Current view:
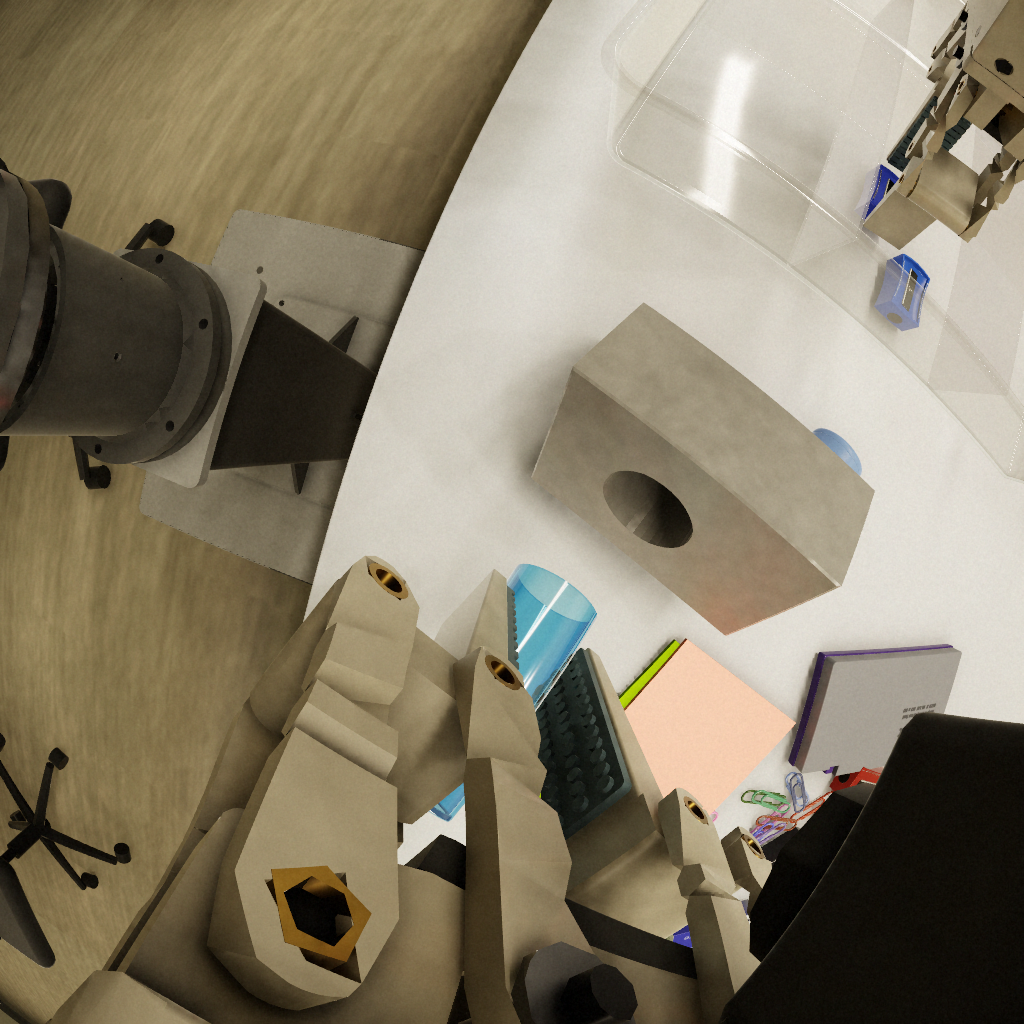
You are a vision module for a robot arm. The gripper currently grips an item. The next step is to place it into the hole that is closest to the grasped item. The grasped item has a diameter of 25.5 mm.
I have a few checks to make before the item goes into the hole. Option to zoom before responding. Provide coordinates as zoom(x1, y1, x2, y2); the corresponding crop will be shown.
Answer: zoom(440, 350, 750, 660)
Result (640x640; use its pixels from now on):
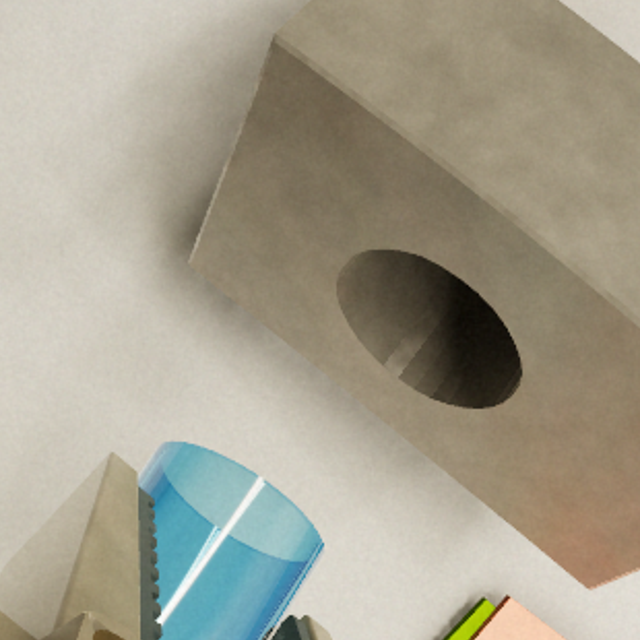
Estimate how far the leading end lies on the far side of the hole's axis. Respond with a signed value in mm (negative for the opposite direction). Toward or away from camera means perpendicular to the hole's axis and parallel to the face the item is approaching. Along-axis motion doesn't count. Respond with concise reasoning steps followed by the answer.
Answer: Leading end at (237, 506), hole at (426, 332)
Gap along the axis ≈ 32.4 mm
Pushed straight in, it lands at (375, 335)
Its miss has a component of 33.5 px to the far side
Scale that way ≈ 3.87 px/mm
Offset = 33.5 / 3.87 = 8.7 mm
Answer: +8.7
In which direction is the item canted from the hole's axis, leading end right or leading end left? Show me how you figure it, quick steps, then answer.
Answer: Leading end at (237, 506)
10 mm back along its center line: (195, 568)
If it were straight, that would be at (189, 564)
The difference has a component of 6.9 px right
At about 8.01 px/mm, that's 6.9 / 8.01 = 0.9 mm
Its back end leans asin(0.9 / 10) = 5° that way, so its leading end points left
Answer: Left
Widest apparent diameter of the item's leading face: 199 px
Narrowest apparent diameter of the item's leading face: 68 px
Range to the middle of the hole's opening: 14.5 cm
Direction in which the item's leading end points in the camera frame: [0.56, -0.72, 0.41]
